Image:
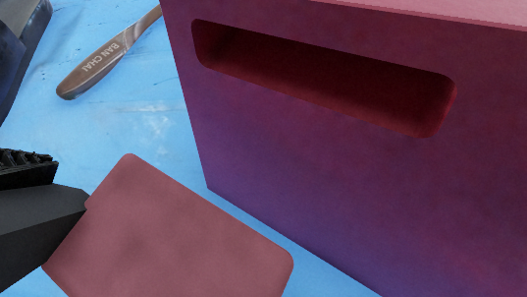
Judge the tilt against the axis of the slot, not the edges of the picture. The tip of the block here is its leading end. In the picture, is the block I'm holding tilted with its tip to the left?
Yes
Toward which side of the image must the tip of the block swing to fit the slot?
Right
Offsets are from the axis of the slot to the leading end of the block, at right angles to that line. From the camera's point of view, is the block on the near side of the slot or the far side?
The far side.
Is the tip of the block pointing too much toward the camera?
Yes
